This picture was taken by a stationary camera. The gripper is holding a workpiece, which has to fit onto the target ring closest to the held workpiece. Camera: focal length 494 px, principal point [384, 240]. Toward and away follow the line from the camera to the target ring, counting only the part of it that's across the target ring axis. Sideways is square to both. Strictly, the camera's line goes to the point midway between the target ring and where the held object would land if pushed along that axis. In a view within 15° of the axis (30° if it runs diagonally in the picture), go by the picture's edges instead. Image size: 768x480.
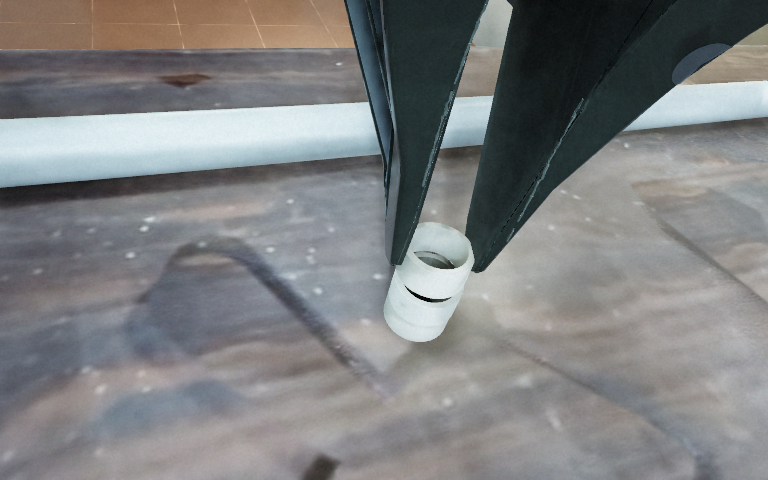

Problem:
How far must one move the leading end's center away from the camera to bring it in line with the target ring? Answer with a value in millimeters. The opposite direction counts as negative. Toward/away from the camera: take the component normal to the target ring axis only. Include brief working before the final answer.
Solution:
Leading end at [430, 271], target ring at [429, 278]
Gap along the axis ≈ 1.5 mm
Pushed straight on, it lands at [429, 274]
Its miss has a component of 3.6 px farther from the camera
Scale that way ≈ 2.53 px/mm
Offset = 3.6 / 2.53 = 1.4 mm
Answer: -1.4

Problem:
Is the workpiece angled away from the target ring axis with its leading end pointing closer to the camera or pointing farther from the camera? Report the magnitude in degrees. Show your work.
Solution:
Leading end at [430, 271]
10 mm back along its center line: [439, 247]
If it were straight, that would be at [439, 249]
The difference has a component of 1.6 px farther from the camera
At about 2.52 px/mm, that's 1.6 / 2.52 = 0.6 mm
Its top leans asin(0.6 / 10) = 3° that way, so its leading end points closer to the camera
Answer: 3° closer
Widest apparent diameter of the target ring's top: 72 px
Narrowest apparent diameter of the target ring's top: 53 px
